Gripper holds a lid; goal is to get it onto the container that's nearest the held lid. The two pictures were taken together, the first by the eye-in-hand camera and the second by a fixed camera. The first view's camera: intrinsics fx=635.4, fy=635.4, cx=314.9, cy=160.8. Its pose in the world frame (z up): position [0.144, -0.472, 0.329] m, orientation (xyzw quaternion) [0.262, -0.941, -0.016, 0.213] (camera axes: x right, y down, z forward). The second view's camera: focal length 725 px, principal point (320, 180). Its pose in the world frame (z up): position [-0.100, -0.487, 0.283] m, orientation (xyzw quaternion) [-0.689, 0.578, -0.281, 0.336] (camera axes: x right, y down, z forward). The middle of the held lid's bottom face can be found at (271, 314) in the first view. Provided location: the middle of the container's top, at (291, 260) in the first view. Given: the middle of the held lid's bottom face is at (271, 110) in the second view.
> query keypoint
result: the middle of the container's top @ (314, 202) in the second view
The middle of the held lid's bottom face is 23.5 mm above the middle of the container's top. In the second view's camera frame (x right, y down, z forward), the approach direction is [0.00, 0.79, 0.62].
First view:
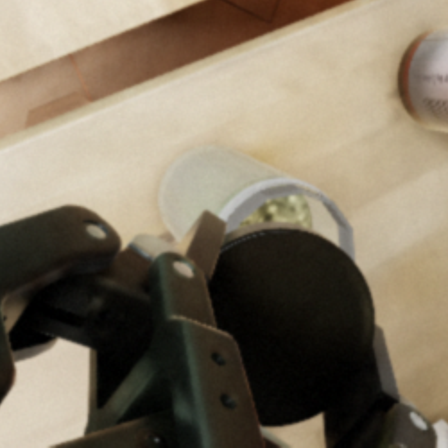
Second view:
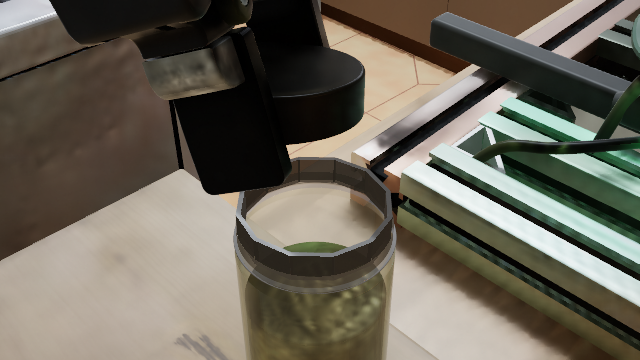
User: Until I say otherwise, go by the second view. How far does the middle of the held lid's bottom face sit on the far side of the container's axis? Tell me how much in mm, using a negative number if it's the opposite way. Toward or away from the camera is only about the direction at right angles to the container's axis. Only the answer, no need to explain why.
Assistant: 12
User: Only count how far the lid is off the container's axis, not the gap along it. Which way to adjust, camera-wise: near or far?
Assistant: Near.
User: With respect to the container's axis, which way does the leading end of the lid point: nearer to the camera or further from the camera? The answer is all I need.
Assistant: Nearer
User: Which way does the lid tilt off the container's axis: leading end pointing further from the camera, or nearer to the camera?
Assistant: Nearer
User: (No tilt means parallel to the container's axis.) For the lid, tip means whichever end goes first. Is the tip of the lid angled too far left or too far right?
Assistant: Too far left
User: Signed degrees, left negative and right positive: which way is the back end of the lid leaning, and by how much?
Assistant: +2°
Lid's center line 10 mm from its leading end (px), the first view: (276, 326)
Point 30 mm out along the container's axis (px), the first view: (332, 292)
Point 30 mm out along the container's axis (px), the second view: (313, 112)
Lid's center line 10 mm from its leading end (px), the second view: (270, 75)
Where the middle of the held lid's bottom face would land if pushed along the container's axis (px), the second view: (274, 178)
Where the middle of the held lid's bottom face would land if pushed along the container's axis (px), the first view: (245, 286)
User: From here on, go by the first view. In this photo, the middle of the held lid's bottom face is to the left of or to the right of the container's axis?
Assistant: Left
